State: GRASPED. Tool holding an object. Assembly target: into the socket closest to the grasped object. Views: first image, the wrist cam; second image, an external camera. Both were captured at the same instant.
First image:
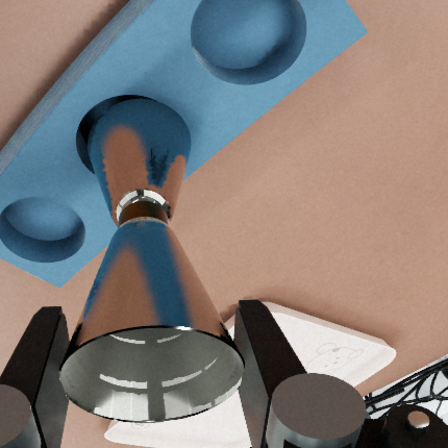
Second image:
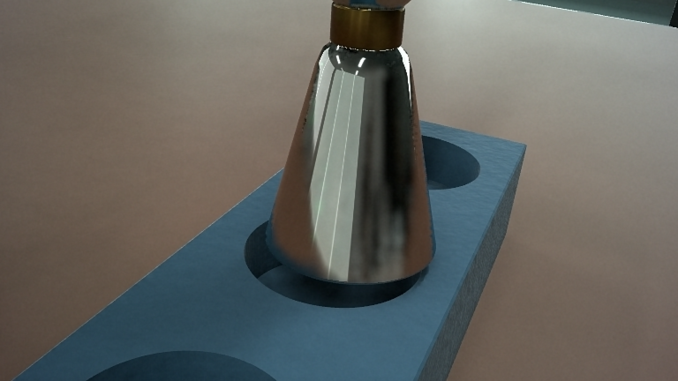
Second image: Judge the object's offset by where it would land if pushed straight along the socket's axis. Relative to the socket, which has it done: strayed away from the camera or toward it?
away
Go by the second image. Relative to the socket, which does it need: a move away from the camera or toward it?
toward
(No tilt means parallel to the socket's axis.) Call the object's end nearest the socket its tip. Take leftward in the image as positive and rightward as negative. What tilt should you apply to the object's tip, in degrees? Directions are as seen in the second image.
1.6°
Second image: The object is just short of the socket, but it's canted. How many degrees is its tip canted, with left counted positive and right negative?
-1.6°
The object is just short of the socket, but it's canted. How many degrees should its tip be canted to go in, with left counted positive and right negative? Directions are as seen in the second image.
+1.6°
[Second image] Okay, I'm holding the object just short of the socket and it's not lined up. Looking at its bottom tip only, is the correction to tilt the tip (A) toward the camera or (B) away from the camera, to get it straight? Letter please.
B
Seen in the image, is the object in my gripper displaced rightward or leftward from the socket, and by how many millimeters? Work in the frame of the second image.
Rightward, 4.1 mm
